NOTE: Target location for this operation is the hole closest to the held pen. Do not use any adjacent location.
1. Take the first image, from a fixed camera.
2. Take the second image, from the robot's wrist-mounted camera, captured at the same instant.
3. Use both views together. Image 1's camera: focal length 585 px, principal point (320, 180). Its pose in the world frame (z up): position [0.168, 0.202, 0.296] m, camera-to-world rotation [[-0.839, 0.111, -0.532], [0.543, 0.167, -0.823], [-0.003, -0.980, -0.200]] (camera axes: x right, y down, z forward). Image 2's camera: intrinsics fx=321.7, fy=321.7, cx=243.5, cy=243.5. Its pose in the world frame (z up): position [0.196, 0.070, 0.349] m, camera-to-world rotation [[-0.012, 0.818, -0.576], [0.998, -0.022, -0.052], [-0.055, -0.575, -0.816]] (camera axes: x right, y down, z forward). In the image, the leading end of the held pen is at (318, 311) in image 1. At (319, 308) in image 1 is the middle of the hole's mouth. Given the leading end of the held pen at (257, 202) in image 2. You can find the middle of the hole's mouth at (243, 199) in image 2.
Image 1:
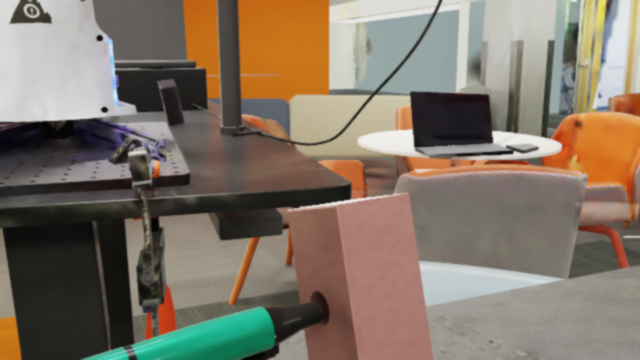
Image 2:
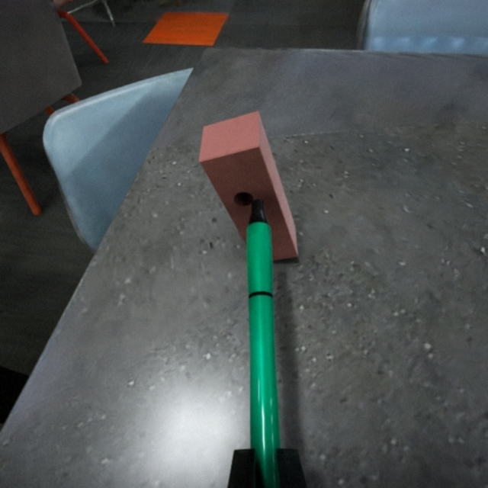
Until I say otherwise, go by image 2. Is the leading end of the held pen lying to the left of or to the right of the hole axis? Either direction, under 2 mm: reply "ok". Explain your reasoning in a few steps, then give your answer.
Leading end at (257, 202), hole at (243, 199)
Gap along the axis ≈ 5.4 mm
Pushed straight in, it lands at (257, 194)
Its miss has a component of 14.0 px to the right
Scale that way ≈ 1.88 px/mm
Offset = 14.0 / 1.88 = 7.4 mm
Answer: right
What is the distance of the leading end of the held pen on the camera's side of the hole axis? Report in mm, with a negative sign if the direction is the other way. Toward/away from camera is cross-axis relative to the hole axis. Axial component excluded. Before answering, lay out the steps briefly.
Image 2: leading end at (257, 202), hole at (243, 199)
Image 1: leading end at (318, 311), hole at (319, 308)
Let g be the gap along the axis, d the offset away from image 2's camera, and s the offset to the right in image 2
s ≈ 7.5 mm
In image 2 it looks 1.4 mm out along the axis: 0.73 g + 0.68 d - 0.02 s = 1.4
In image 1 it looks 0.7 mm across the axis (down is positive): 0.87 d + 0.5 s = 0.7
Solving: g = 5.4 mm, d = -3.5 mm
Answer: 3.5
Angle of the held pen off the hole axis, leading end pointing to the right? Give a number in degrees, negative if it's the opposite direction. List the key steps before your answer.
Leading end at (257, 202)
50 mm back along its center line: (260, 289)
If it were straight, that would be at (259, 289)
The difference has a component of 1.2 px to the right
At about 2.33 px/mm, that's 1.2 / 2.33 = 0.5 mm
Its tail end leans asin(0.5 / 50) = 1° that way, so its leading end points to the left
Answer: -1
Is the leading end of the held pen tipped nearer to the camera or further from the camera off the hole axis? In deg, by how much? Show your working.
If it were straight, the held pen would be seen about 47° from end-on
It's seen about 48° from end-on
Its tail end leans 48 - 47 = 1° further from the camera, so its leading end points nearer to the camera
Answer: nearer, 1 degree
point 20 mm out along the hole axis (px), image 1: (261, 324)
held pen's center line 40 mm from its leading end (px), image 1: (186, 351)
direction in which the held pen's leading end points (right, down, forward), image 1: [0.83, -0.13, 0.54]
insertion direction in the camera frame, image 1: [0.84, -0.11, 0.53]
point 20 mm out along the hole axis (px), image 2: (243, 228)
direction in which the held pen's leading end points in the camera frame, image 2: [0.00, -0.83, 0.56]
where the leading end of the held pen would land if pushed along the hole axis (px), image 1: (333, 307)
